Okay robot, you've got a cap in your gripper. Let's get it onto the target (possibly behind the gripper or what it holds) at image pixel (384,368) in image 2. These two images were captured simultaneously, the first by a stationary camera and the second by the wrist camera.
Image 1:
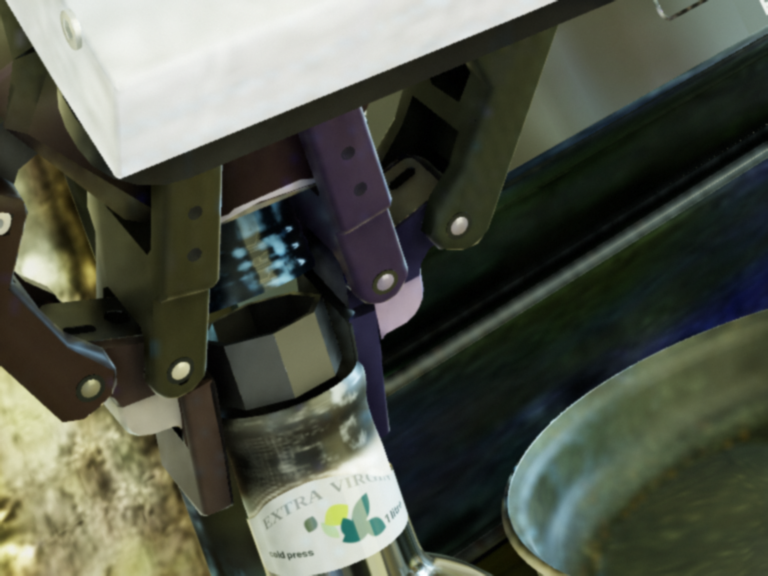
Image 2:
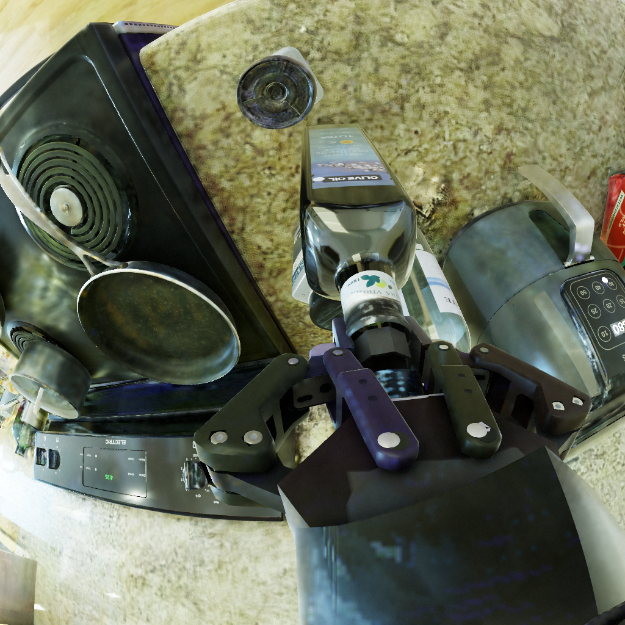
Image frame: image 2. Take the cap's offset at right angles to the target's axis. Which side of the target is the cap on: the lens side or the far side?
the far side

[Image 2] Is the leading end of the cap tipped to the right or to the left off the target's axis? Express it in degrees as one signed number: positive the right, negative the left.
+3

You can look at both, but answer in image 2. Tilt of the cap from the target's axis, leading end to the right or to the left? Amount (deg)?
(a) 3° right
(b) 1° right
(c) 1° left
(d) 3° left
a

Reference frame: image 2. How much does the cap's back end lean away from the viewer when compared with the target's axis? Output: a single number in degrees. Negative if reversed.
+10

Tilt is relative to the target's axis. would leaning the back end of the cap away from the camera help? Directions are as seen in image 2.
no
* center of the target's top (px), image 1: (259, 318)
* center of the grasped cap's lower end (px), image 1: (241, 293)
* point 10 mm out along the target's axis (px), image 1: (243, 272)
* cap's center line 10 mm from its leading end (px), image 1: (223, 247)
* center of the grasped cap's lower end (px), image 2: (386, 382)
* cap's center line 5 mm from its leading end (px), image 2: (387, 392)
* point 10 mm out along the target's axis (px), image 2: (387, 387)
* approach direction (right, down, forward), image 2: [-0.02, -0.73, 0.68]
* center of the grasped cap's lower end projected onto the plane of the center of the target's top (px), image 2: (384, 372)
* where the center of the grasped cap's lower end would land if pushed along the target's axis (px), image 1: (250, 317)
